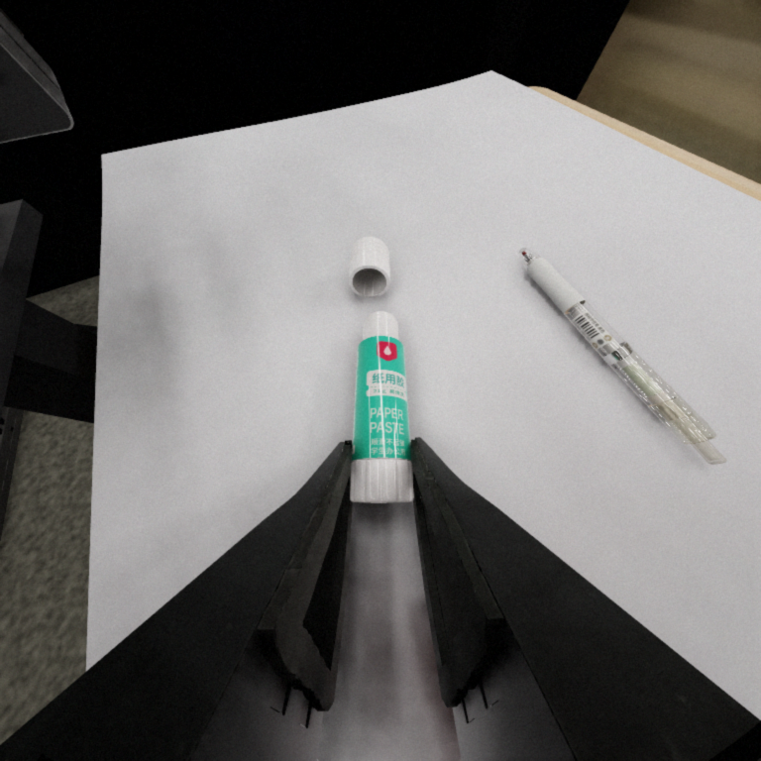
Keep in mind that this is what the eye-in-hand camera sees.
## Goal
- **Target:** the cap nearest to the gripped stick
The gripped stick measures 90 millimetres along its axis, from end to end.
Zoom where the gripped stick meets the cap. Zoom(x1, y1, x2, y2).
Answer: zoom(290, 230, 510, 450)
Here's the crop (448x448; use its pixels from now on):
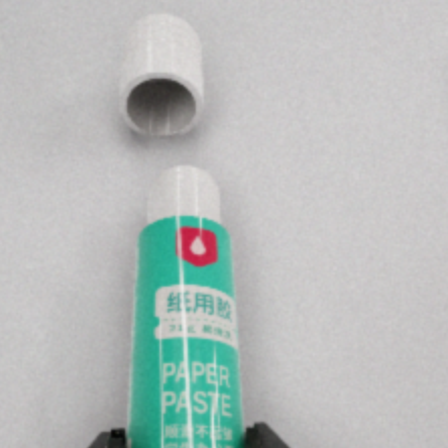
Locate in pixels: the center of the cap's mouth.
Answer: (161, 108)
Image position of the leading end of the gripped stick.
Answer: (183, 188)
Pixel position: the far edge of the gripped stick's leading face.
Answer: (183, 208)
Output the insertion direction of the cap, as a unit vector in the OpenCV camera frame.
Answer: [-0.01, -0.91, 0.41]
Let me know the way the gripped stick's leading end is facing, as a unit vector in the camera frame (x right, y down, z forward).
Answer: [-0.01, -0.89, 0.45]
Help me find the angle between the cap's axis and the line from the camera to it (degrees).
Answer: 42
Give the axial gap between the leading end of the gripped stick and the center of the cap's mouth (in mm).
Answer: 28.0
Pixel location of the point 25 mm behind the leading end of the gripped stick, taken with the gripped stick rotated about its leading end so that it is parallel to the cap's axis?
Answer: (184, 266)
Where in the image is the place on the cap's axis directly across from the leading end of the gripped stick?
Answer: (159, 183)
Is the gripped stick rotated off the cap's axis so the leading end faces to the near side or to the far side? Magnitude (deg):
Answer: 3° to the far side
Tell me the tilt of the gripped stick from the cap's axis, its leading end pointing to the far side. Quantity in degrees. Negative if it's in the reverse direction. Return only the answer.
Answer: 3
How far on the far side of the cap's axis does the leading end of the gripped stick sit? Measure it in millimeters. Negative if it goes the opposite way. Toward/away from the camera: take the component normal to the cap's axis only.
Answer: 2.0
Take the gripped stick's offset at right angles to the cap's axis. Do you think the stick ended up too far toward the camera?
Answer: No
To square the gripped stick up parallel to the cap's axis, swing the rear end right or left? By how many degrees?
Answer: 0°
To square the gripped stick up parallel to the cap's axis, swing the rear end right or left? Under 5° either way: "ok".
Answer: ok
